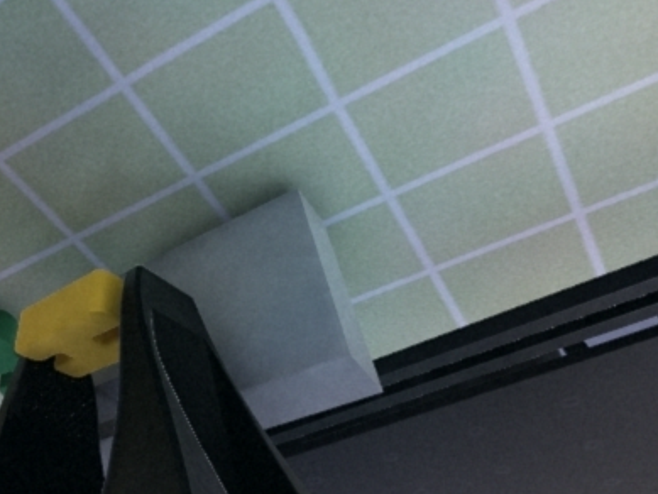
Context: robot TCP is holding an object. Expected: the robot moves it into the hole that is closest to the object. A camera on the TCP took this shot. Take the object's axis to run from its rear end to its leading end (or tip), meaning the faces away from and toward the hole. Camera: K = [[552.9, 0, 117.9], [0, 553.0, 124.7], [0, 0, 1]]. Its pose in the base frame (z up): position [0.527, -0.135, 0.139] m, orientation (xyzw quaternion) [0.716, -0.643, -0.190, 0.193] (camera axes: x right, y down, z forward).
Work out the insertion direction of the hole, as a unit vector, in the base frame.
[-0.72, -0.69, 0.00]

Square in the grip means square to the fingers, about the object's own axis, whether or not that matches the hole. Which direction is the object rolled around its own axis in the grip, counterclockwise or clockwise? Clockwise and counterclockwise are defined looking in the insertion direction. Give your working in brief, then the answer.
Across its leading end, its midline runs from [119, 362] to [121, 321]
Square in the fingers, that would run from [122, 361] to [118, 323]
So it's rolled about 11° clockwise
=> clockwise

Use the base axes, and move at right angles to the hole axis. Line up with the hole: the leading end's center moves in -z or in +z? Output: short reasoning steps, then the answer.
Move down in the image ≈ 5.7 mm, along [-0.52, 0.54, 0.66]
Move away from the camera ≈ 1.7 mm, along [-0.46, 0.47, -0.75]
z: 5.7 × 0.66 + 1.7 × -0.75 = 2.5 mm
=> +z

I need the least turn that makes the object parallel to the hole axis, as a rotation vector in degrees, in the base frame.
[-5, 5, -9]

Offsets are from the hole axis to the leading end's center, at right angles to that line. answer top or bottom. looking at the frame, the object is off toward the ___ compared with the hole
top

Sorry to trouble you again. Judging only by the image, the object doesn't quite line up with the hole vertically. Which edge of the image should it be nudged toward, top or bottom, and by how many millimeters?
Bottom, 5.7 mm

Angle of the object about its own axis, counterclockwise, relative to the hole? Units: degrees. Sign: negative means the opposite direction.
-7

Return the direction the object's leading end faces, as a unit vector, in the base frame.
[-0.60, -0.79, -0.13]

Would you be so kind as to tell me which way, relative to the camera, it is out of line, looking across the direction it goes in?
Toward the camera

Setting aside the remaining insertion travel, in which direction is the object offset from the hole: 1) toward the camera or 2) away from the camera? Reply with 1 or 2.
1

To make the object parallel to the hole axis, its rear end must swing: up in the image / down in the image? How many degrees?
up, 12 degrees

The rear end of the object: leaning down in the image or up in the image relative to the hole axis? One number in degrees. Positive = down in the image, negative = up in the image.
12
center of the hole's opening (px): [140, 387]
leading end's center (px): [120, 341]
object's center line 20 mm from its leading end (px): [61, 314]
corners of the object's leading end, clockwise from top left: [81, 340], [165, 301], [166, 343], [77, 379]
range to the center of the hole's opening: 16.8 cm
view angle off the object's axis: 53 degrees
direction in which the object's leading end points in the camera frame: [0.73, 0.51, 0.45]
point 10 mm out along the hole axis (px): [118, 369]
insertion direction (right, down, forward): [0.62, 0.68, 0.40]
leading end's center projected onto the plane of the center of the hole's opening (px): [156, 372]
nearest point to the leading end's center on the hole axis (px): [103, 357]
